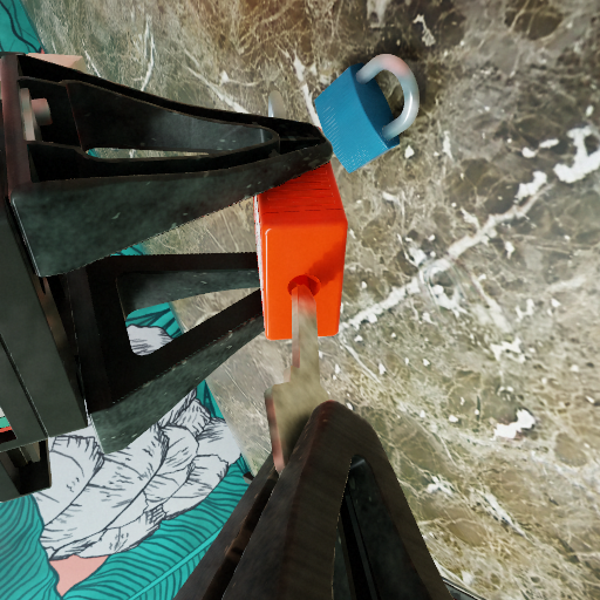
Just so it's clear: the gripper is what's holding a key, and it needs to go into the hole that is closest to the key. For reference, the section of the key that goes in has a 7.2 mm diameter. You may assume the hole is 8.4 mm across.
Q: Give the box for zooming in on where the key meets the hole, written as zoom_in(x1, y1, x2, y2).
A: zoom_in(230, 250, 380, 400)
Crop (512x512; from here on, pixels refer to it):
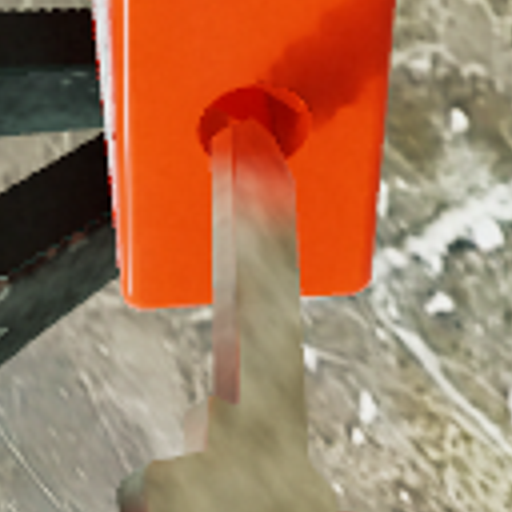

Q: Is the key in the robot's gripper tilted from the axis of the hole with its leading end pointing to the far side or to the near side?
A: far side

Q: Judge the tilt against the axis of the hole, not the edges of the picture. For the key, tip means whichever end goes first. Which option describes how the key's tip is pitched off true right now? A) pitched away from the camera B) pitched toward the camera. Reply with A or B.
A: A

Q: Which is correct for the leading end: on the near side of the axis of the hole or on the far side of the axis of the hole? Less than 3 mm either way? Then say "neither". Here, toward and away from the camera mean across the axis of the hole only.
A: neither

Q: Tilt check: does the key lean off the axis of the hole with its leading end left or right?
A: right

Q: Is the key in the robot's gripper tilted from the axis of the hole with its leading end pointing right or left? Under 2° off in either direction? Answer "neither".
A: right

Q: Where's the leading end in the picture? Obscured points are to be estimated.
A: (252, 133)

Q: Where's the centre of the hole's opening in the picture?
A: (254, 127)

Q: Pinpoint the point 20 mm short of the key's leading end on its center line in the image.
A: (258, 336)

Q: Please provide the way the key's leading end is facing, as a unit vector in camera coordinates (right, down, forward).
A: [-0.01, -0.68, 0.73]

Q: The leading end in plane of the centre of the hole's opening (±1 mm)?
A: yes

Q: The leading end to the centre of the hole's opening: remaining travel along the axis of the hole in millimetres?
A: 1 mm

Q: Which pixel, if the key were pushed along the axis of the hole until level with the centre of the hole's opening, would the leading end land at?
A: (251, 126)
